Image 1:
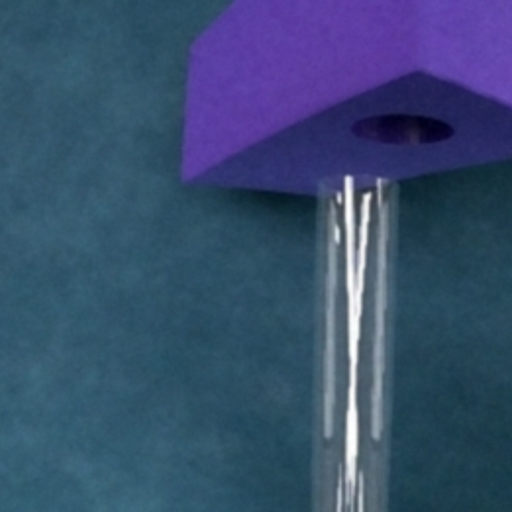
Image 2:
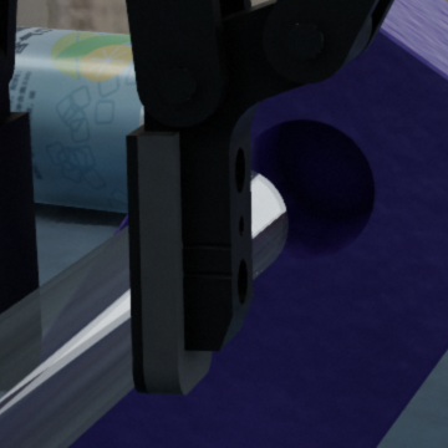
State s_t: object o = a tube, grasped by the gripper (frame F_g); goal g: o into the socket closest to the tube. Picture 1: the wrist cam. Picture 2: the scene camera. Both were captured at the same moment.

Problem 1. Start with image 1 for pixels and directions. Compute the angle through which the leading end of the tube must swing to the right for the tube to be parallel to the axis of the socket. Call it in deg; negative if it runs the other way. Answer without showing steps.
0
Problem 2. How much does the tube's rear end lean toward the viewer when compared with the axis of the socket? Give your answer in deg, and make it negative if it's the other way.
2
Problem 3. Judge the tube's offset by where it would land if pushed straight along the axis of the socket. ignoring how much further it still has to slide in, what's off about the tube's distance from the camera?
it's too far
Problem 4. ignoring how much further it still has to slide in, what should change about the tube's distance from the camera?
make it closer
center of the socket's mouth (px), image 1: x=402, y=130
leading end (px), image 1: x=358, y=183
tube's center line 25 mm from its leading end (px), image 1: x=355, y=282
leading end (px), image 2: x=232, y=221
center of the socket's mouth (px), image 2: x=304, y=189
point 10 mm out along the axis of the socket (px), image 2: x=293, y=200
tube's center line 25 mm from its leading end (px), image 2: x=200, y=247
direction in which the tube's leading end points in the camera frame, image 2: [0.20, -0.13, 0.97]
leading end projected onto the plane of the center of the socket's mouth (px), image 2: x=248, y=206
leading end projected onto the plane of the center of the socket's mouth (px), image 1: x=359, y=132
